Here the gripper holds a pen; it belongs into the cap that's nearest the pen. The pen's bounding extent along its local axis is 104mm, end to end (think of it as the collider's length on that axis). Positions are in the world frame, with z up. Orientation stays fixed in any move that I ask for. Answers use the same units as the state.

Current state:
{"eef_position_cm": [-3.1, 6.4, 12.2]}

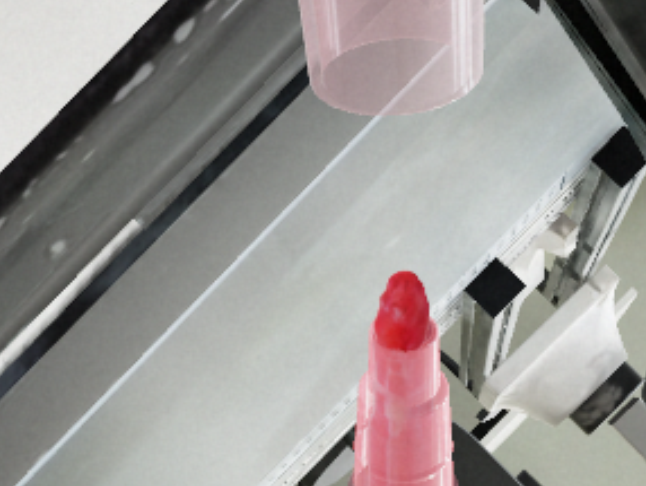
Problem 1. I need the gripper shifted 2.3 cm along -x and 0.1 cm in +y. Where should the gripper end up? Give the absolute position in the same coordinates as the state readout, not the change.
[-5.4, 6.5, 12.2]
